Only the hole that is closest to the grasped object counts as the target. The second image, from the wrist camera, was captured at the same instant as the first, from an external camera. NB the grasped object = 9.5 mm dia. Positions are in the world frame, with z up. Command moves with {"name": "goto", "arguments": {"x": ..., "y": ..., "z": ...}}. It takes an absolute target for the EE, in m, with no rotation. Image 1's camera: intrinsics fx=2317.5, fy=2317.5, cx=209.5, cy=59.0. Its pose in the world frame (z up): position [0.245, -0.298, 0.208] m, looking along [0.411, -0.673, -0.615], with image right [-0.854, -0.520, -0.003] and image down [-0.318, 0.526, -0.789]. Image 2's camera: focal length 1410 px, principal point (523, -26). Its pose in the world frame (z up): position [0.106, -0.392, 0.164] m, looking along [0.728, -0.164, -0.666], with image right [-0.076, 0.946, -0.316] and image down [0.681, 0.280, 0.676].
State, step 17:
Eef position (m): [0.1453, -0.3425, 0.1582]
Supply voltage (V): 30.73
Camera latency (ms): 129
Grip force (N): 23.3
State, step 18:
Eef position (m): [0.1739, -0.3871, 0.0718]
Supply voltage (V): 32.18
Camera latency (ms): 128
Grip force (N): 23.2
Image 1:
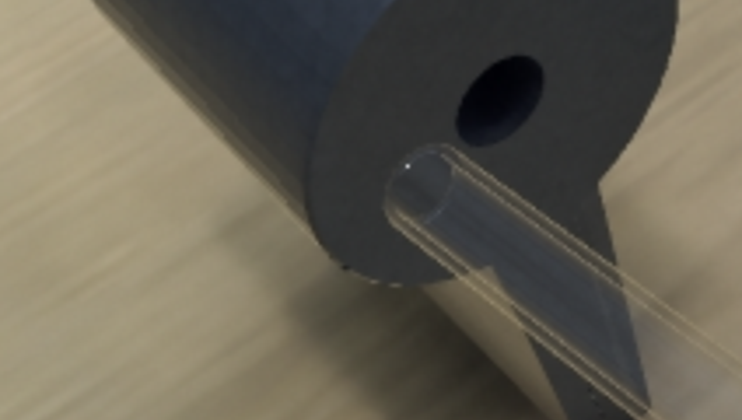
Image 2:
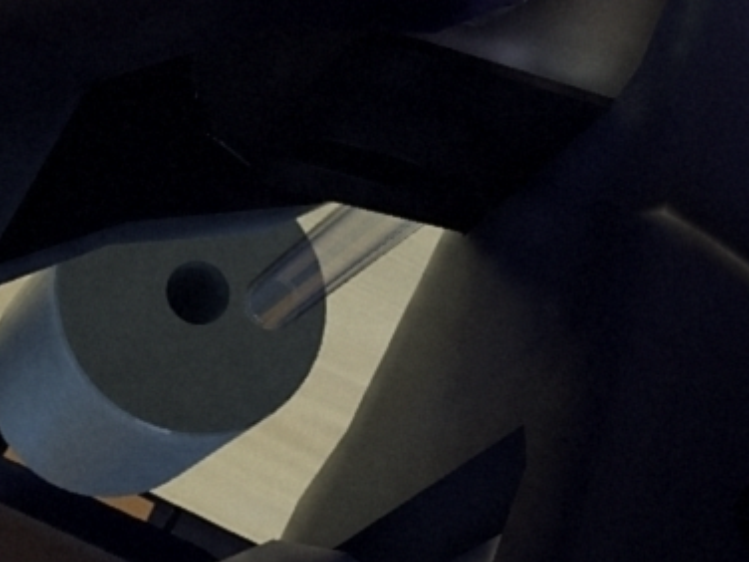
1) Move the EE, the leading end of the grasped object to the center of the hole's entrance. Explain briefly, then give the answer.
Now at [0.1739, -0.3871, 0.0718]
Move by [-0.0030, -0.0109, 0.0042]
x: 0.1739 - 0.0030 = 0.1709
y: -0.3871 - 0.0109 = -0.3980
z: 0.0718 + 0.0042 = 0.0760
Answer: {"name": "goto", "arguments": {"x": 0.1709, "y": -0.3980, "z": 0.0760}}
